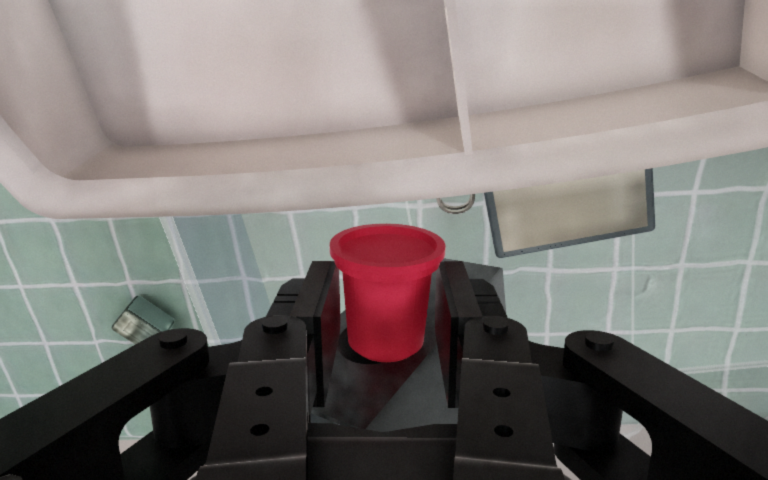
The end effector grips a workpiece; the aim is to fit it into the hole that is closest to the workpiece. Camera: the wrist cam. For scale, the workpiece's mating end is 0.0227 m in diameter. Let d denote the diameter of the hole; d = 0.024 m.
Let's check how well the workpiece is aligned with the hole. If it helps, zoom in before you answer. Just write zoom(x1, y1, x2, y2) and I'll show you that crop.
zoom(300, 220, 520, 440)
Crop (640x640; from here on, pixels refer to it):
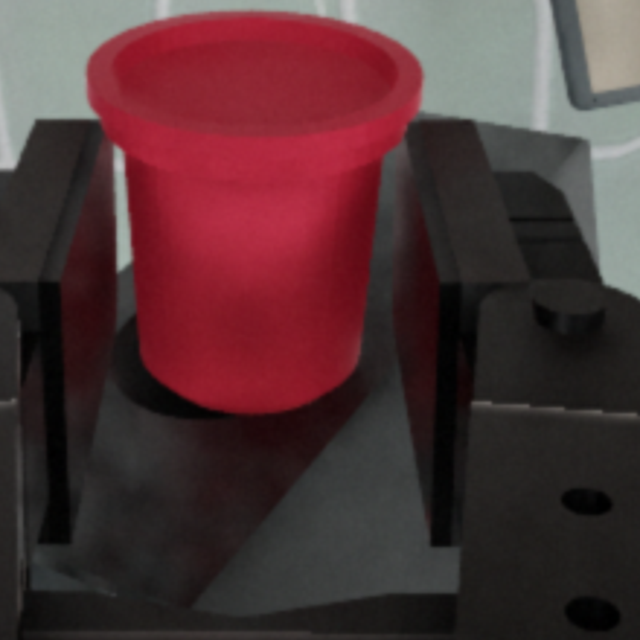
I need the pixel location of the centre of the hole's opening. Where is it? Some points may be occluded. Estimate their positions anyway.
(227, 341)
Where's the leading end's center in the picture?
(249, 364)
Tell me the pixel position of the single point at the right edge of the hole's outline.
(346, 316)
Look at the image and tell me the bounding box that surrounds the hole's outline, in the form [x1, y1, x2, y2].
[108, 271, 347, 419]
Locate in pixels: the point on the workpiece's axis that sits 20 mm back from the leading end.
(252, 173)
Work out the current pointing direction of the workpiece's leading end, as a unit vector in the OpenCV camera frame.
[-0.01, 0.93, 0.37]
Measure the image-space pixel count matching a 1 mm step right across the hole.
10.1
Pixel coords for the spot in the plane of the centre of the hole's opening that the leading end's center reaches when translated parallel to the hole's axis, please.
(252, 381)
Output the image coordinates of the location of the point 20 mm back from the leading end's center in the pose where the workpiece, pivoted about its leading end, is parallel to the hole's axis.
(214, 184)
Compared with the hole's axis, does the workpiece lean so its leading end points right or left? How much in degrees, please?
Left, 10°
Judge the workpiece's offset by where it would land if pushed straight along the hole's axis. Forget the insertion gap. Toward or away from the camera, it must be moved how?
Away from the camera
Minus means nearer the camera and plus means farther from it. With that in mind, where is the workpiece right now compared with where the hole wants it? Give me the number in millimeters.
-7.2 mm
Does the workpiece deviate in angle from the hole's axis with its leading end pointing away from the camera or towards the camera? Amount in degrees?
Towards, 4°
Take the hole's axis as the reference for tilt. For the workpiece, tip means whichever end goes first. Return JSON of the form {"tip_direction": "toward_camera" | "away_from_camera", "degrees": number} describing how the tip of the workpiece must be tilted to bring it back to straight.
{"tip_direction": "away_from_camera", "degrees": 4}
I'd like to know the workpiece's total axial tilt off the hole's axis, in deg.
11°
